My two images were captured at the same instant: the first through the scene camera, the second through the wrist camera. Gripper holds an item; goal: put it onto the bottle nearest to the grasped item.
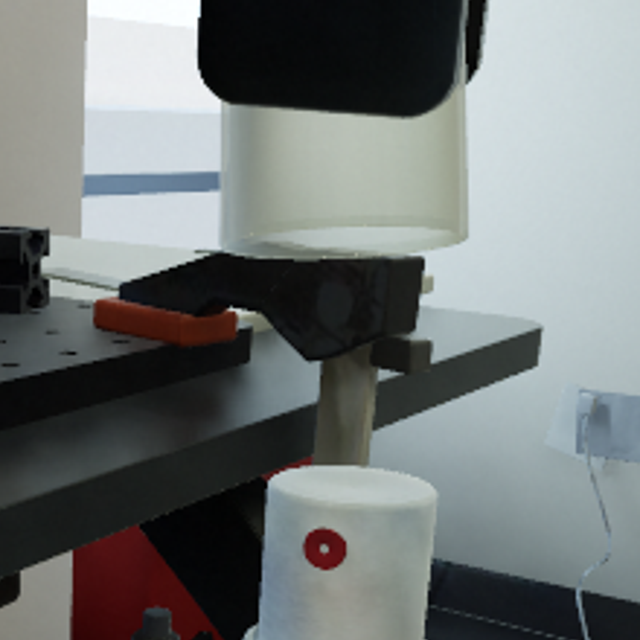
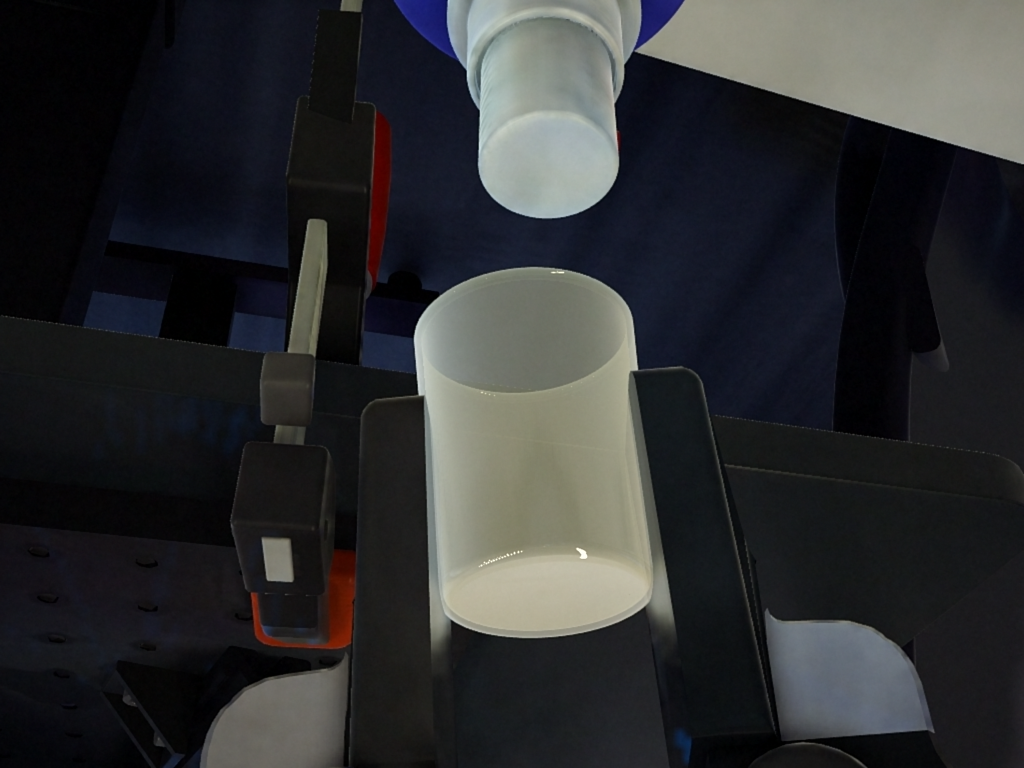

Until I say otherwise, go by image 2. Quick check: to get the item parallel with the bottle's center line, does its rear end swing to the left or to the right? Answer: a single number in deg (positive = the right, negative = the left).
-3.3

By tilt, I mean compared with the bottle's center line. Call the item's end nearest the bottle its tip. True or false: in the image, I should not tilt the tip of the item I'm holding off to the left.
True

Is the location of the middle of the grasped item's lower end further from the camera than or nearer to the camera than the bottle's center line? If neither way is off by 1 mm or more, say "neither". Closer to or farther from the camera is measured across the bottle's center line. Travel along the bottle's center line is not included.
Further

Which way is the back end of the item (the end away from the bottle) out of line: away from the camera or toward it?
Away from the camera

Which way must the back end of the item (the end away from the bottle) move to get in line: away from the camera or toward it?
Toward it
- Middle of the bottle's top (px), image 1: (352, 483)
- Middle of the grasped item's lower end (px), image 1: (342, 241)
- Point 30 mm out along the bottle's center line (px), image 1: (381, 175)
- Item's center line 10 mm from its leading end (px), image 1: (341, 135)
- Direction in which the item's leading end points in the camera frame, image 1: [0.06, 0.93, 0.37]
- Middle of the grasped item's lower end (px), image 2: (523, 336)
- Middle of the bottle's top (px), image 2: (548, 169)
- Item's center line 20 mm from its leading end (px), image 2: (538, 495)
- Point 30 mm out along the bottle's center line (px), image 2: (556, 359)
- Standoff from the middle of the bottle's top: 23.4 mm
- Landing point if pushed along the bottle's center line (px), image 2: (521, 193)
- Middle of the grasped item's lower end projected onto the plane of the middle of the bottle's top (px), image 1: (323, 471)

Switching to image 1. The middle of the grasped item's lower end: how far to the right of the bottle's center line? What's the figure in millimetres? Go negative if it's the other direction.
-3.1

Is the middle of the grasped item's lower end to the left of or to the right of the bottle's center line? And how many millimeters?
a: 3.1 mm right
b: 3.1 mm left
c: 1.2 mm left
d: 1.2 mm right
b
